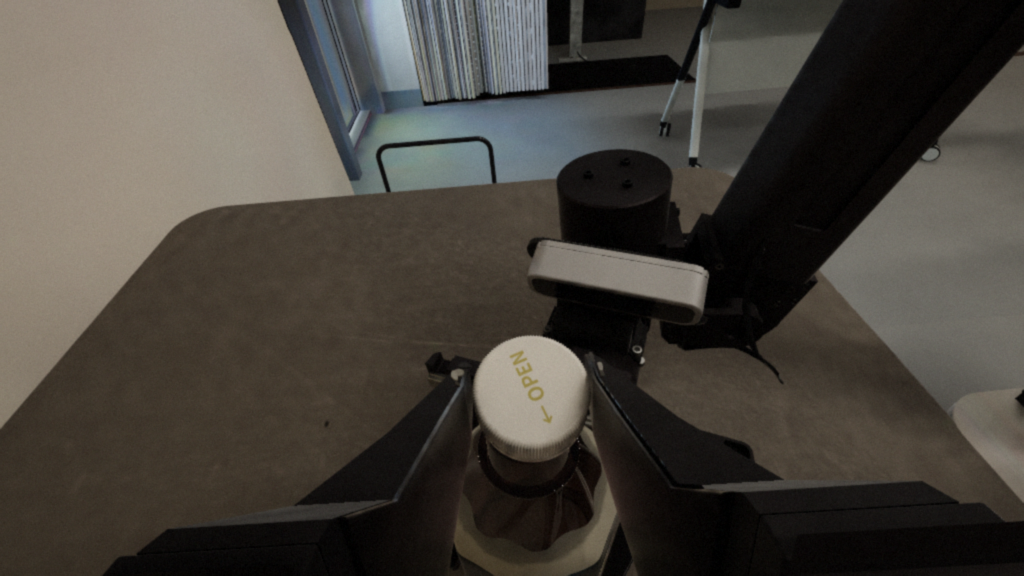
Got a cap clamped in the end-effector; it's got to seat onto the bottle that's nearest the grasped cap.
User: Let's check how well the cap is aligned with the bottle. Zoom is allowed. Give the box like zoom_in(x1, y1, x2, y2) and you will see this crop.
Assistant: zoom_in(450, 330, 630, 510)
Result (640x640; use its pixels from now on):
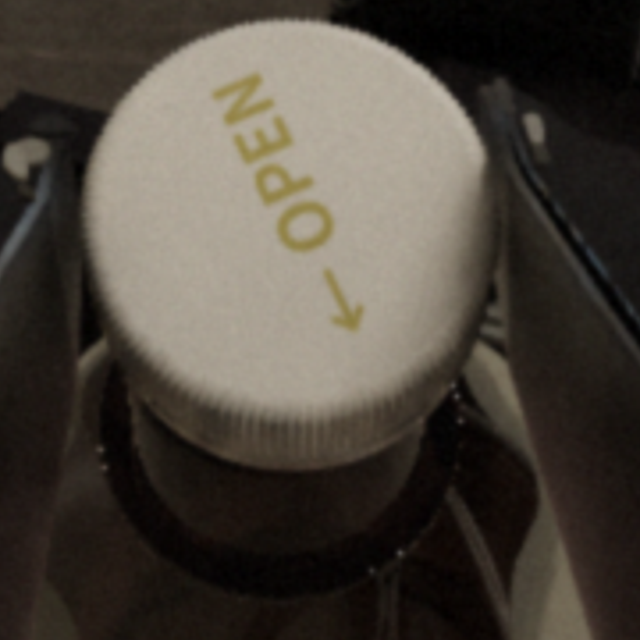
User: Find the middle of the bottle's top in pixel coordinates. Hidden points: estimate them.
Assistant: [272, 328]
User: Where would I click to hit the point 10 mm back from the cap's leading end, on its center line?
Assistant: [288, 227]
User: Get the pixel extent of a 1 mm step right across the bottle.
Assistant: 12.5
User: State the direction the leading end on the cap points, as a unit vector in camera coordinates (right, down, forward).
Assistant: [0.05, 0.54, 0.84]
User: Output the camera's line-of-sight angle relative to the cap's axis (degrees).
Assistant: 18
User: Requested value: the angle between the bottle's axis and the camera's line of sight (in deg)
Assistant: 30
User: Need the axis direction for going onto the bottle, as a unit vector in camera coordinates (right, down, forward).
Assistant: [0.05, 0.73, 0.68]
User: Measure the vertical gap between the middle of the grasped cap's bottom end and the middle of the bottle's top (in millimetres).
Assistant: 5
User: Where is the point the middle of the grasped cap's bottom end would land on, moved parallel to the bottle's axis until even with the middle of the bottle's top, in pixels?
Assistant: [291, 308]
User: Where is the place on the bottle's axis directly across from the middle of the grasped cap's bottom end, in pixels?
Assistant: [270, 292]
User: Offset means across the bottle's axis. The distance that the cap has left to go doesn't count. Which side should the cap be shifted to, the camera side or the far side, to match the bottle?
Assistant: The camera side, 2 mm.
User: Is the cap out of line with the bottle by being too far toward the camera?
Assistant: No
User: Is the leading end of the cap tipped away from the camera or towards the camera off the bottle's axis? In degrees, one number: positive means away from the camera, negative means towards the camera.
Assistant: 14
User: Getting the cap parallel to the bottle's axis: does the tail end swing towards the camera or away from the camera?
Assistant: away
